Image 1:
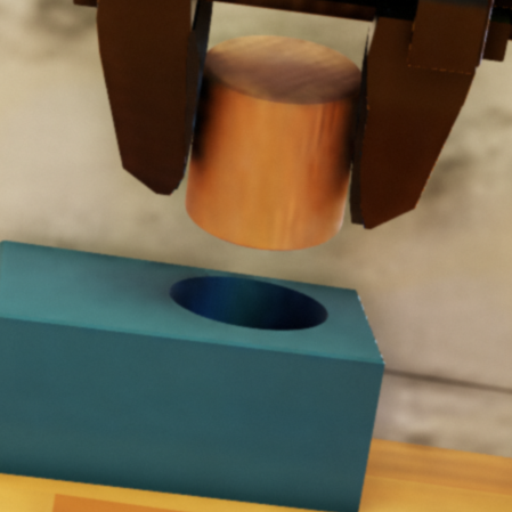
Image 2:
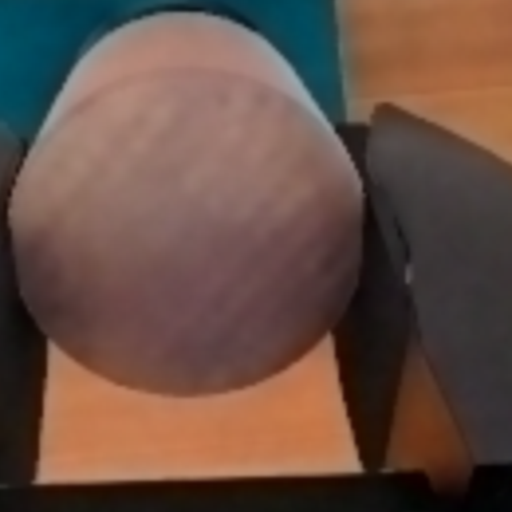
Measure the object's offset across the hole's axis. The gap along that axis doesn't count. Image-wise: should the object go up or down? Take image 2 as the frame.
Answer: Up

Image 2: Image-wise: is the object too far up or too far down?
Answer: Too far down

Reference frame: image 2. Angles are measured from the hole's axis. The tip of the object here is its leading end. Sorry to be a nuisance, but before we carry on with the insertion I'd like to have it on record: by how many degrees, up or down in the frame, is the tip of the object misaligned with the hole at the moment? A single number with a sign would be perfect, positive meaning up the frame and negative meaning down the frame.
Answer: +12°

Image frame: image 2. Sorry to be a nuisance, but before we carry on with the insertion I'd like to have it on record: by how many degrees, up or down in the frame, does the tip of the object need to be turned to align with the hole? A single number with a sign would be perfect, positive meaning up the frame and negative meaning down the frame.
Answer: -12°

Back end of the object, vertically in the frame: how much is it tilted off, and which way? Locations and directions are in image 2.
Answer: 12°, down
